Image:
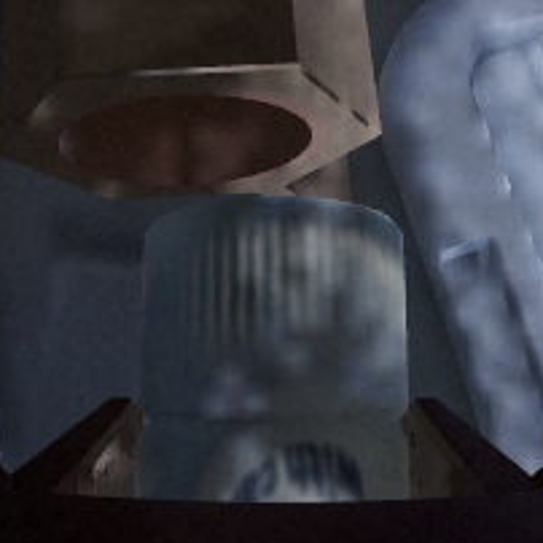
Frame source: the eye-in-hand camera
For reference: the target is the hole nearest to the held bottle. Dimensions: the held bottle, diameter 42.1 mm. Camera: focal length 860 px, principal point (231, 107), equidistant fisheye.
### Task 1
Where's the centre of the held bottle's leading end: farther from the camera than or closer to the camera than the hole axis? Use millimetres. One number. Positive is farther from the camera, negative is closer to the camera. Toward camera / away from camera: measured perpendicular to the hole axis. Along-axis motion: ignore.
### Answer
-6.1
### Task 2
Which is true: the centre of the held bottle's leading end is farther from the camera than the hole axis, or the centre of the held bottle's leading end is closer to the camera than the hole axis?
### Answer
Closer
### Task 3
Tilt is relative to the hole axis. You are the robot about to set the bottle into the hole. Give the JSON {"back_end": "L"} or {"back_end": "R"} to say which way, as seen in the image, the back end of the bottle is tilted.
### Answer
{"back_end": "L"}
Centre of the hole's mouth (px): (185, 146)
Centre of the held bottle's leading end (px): (273, 229)
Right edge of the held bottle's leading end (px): (398, 229)
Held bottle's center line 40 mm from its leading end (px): (272, 474)
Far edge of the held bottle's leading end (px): (269, 257)
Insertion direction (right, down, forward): [-0.06, -0.92, 0.39]
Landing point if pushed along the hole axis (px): (266, 129)
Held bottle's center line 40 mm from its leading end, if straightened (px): (290, 474)
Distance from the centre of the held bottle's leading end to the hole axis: 15.5 mm
